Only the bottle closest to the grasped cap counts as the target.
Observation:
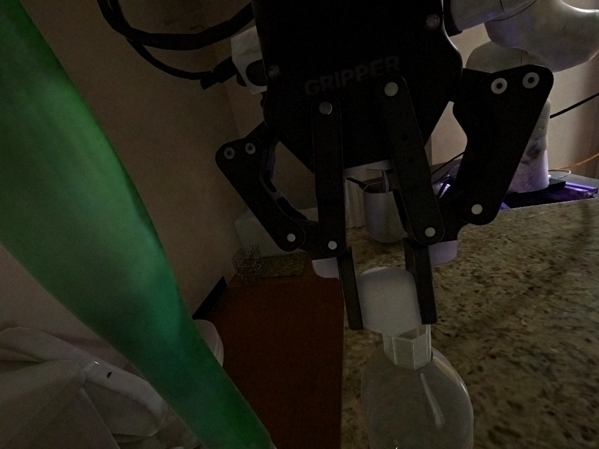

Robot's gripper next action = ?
Swing the grasped cap's back end 2° right and 15° to the near side, pivoting on its bottom. Shift the grasped cap 7 mm right and 2 mm to the far side. Then guide it straight on.
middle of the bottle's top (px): (405, 323)
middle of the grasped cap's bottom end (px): (389, 318)
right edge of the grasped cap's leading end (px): (421, 317)
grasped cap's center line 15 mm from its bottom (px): (385, 289)
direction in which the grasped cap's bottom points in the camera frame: [0.18, 0.98, 0.11]
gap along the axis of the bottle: 6 mm
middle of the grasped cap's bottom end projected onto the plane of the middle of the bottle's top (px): (390, 326)
